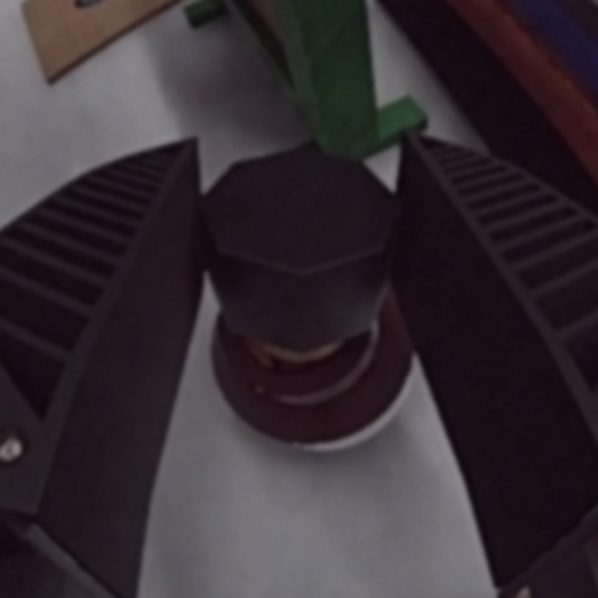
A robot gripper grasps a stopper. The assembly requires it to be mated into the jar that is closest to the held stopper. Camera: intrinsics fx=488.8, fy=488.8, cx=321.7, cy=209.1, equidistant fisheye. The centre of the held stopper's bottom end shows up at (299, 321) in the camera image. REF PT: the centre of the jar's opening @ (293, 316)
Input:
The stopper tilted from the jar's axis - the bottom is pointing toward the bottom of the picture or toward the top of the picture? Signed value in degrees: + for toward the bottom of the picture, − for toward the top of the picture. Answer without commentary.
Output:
23
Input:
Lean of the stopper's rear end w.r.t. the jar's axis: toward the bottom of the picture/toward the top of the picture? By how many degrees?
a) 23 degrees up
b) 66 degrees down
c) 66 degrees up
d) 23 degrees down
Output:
a
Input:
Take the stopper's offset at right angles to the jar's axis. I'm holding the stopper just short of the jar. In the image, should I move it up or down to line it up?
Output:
up
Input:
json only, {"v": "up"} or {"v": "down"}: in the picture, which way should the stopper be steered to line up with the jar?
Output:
{"v": "up"}
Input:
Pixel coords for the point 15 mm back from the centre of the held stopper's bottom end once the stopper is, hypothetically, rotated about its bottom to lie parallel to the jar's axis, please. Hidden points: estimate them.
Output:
(282, 295)
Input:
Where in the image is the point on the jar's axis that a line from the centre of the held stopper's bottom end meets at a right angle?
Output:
(285, 305)
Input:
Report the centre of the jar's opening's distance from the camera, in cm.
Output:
10.4 cm
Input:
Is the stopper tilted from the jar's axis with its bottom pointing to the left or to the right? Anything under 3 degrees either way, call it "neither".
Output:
Left
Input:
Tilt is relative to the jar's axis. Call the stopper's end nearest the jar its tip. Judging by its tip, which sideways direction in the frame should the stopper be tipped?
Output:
Right
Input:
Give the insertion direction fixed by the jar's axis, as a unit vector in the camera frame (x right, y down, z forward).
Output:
[0.15, 0.50, 0.85]
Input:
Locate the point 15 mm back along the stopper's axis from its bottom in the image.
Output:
(299, 265)
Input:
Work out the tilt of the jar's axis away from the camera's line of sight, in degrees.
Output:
21
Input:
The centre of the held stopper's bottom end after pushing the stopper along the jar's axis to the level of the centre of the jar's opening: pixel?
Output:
(306, 332)
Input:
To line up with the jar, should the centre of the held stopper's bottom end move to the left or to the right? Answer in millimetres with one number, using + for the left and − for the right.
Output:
2.8
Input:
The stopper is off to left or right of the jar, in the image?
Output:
Right
